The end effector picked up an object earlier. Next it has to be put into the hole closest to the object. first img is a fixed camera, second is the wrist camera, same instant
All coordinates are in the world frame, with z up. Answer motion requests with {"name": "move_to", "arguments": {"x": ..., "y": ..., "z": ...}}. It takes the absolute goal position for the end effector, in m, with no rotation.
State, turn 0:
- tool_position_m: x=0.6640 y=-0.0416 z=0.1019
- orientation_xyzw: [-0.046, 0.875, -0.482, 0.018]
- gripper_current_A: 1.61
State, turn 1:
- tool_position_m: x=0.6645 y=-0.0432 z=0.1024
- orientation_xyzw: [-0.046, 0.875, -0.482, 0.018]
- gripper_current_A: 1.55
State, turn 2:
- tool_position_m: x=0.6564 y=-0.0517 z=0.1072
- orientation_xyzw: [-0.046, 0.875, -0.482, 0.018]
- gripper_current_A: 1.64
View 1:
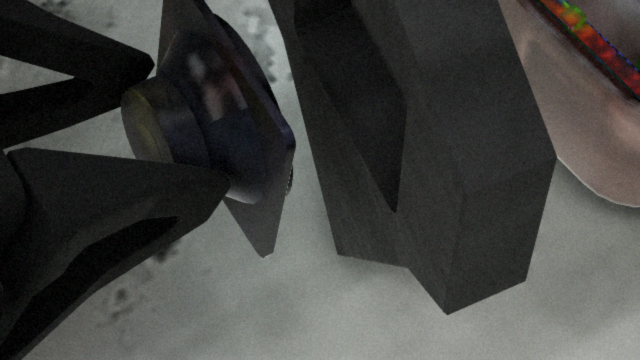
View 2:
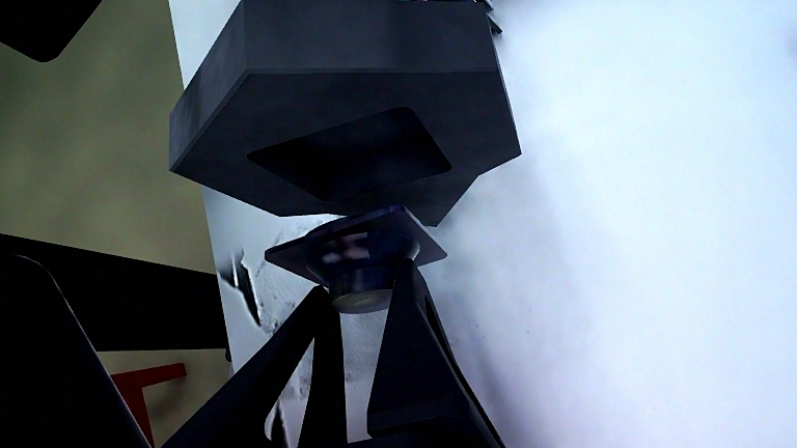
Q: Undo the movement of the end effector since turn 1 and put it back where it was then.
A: {"name": "move_to", "arguments": {"x": 0.6645, "y": -0.0432, "z": 0.1024}}
